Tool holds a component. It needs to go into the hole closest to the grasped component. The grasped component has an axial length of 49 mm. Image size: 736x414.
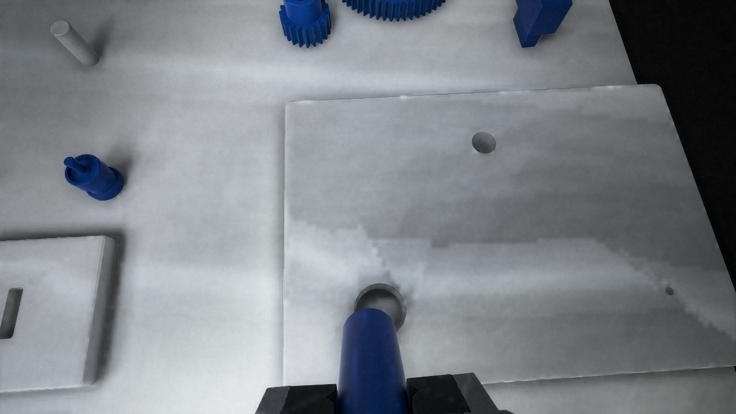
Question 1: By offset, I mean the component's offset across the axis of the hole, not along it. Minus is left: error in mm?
-3.7 mm

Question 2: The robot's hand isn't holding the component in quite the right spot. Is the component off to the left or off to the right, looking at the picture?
It's off to the left.

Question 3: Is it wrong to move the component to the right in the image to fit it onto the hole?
No

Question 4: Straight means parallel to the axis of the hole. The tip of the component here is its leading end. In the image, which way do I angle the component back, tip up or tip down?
Tip down

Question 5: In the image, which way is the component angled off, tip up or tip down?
Tip up

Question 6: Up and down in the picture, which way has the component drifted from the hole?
Down

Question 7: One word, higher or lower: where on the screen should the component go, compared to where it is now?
higher

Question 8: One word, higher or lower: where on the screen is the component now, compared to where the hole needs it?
lower
